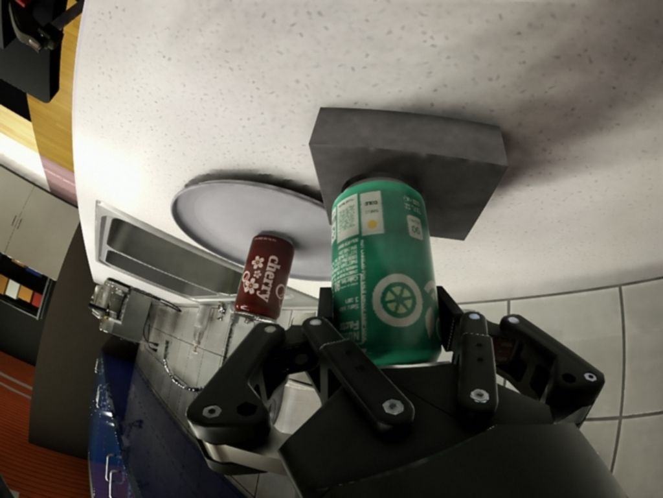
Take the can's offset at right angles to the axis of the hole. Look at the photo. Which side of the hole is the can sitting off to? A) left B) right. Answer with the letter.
A

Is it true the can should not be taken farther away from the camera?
No

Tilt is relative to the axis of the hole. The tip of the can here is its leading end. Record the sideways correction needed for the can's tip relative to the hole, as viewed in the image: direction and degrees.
Right, 9.8°
